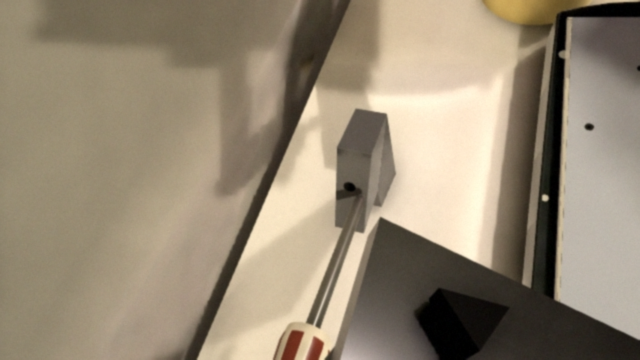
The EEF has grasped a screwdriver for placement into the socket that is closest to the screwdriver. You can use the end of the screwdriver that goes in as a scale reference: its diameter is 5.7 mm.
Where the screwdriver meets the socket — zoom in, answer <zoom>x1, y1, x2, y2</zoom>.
<zoom>310, 140, 410, 240</zoom>
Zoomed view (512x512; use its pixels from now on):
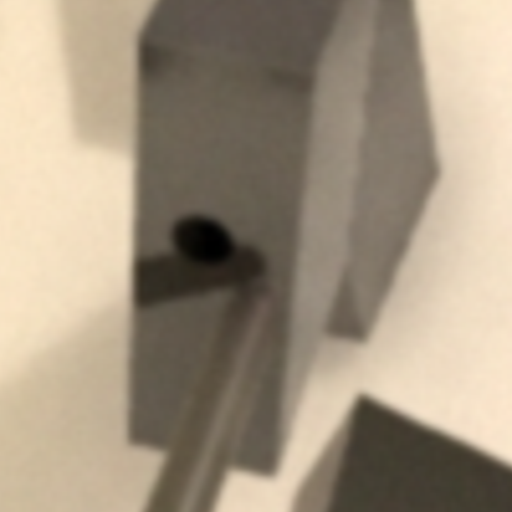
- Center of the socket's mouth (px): [202, 240]
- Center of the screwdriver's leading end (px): [270, 267]
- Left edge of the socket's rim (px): [171, 228]
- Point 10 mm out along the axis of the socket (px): [174, 309]
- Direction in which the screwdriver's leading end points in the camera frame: [0.32, -0.62, 0.72]
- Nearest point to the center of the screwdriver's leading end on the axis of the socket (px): [196, 253]
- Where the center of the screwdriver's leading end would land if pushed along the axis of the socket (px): [275, 254]
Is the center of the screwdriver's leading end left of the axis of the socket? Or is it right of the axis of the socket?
Right
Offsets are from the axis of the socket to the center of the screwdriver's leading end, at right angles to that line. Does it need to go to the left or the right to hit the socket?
left
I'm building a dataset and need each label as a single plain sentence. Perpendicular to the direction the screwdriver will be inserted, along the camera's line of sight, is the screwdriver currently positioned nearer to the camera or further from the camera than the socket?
It is positioned nearer to the camera.
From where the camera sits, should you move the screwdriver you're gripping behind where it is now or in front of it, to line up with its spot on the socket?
Behind
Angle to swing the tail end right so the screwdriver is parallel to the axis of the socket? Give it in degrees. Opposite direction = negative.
1
